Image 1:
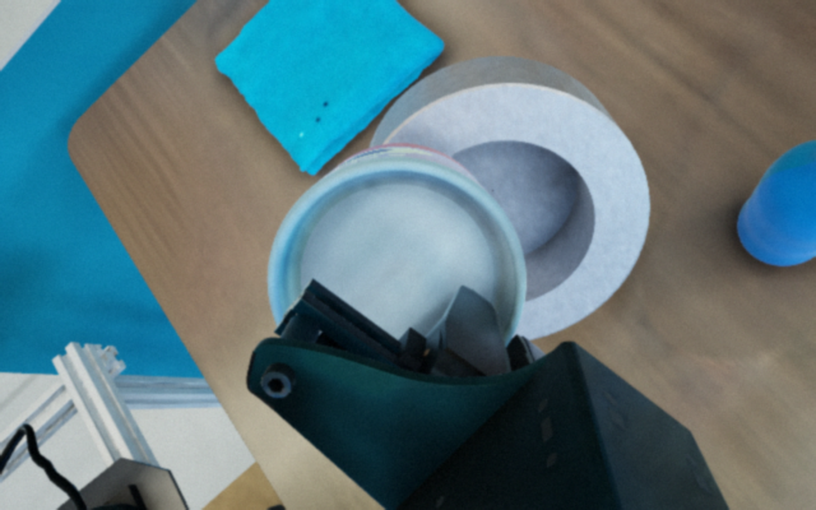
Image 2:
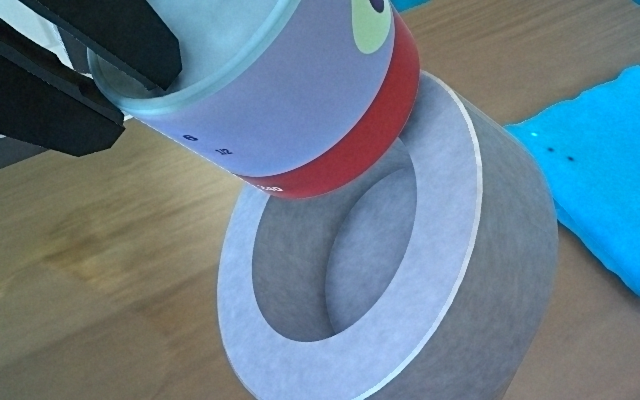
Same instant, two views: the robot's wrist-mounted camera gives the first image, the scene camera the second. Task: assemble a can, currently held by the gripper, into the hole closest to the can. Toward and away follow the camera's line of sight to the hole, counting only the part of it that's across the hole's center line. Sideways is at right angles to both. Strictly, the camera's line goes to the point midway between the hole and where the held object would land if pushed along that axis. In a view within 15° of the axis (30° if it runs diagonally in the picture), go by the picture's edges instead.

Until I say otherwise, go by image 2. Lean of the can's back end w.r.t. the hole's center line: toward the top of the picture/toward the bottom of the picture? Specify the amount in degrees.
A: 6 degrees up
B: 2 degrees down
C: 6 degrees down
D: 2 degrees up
A
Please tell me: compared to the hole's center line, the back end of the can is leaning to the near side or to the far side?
near side
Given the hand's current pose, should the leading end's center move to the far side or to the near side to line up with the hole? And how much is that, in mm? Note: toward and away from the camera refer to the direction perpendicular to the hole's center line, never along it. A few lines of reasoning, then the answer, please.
Image 2: leading end at (318, 97), hole at (325, 226)
Image 1: leading end at (400, 237), hole at (500, 229)
Let g be the gap along the axis, d the offset away from image 2's camera, and s the offset downward in image 2
s ≈ -31.7 mm
In image 2 it looks 17.2 mm out along the axis: 0.78 g + 0.62 d + 0.07 s = 17.2
In image 1 it looks -33.1 mm across the axis (right is positive): -0.69 d + 0.72 s = -33.1
Solving: g = 13.1 mm, d = 14.9 mm
Answer: near side, 14.9 mm
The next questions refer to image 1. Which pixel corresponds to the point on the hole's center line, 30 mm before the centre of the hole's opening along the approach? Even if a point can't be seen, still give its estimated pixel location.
(509, 273)
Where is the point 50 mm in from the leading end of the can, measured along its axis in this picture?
(397, 282)
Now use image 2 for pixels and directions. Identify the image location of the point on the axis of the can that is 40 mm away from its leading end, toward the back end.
(233, 17)
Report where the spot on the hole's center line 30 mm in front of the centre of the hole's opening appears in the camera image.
(242, 188)
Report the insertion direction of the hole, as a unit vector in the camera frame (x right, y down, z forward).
[0.71, 0.35, 0.61]
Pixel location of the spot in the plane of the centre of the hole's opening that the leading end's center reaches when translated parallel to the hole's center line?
(349, 117)
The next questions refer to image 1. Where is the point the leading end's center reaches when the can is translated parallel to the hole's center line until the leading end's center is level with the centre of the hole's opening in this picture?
(401, 220)
